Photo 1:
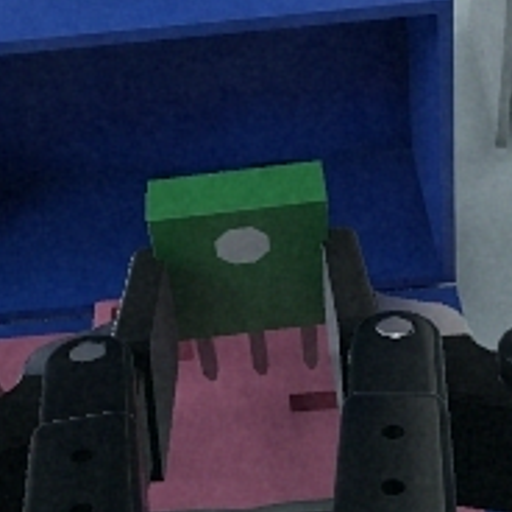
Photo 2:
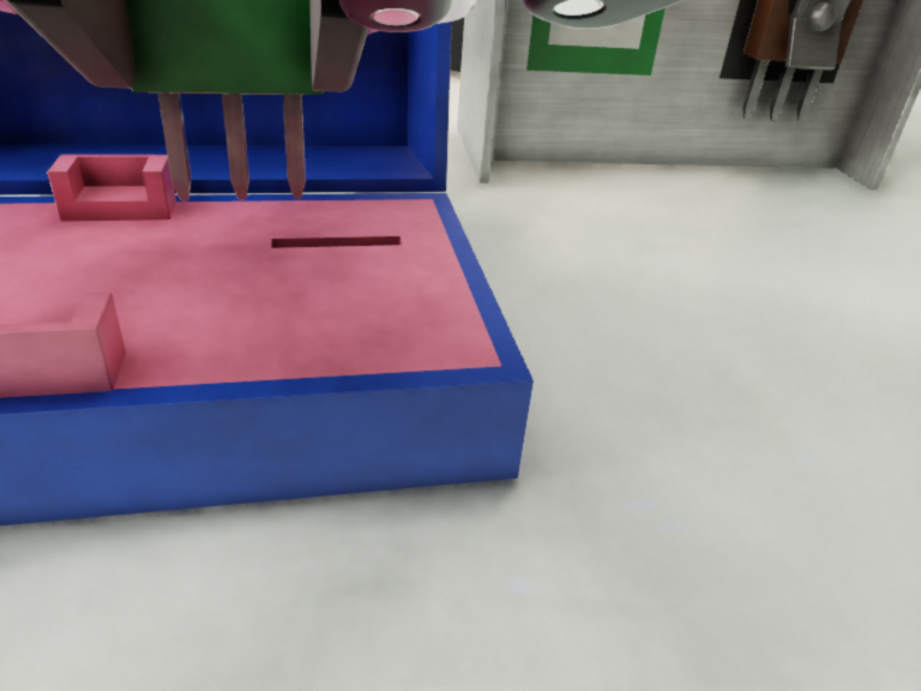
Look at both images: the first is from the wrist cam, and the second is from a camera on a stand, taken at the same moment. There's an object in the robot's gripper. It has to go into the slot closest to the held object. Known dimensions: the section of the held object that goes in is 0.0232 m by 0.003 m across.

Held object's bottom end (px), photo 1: (262, 373)
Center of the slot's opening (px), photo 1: (350, 398)
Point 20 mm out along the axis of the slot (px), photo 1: (346, 341)
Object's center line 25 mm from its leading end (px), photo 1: (251, 296)
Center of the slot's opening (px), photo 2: (337, 242)
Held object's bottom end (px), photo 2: (242, 199)
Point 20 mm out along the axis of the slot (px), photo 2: (334, 139)
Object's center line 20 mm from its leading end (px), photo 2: (231, 87)
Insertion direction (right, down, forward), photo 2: [-0.07, 0.83, 0.56]
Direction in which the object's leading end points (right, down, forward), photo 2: [-0.08, 0.83, 0.55]
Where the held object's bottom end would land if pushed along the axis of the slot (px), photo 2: (246, 238)
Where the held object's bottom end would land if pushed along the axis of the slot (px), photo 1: (265, 395)
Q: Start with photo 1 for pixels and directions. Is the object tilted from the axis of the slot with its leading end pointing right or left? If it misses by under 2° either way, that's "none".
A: none
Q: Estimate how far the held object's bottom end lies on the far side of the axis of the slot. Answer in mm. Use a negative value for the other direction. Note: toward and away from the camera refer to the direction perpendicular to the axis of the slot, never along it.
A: 2.8
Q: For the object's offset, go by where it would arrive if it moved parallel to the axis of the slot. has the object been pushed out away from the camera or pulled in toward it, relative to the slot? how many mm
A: pushed out away from the camera, 2.8 mm
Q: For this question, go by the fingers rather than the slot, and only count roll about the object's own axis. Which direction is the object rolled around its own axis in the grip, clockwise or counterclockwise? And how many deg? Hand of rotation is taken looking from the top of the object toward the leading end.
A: 2° counterclockwise
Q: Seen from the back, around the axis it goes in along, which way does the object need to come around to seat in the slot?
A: Clockwise
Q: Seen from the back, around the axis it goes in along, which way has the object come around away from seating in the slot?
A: Counterclockwise
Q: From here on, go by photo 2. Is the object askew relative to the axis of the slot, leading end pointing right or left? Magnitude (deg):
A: 0°
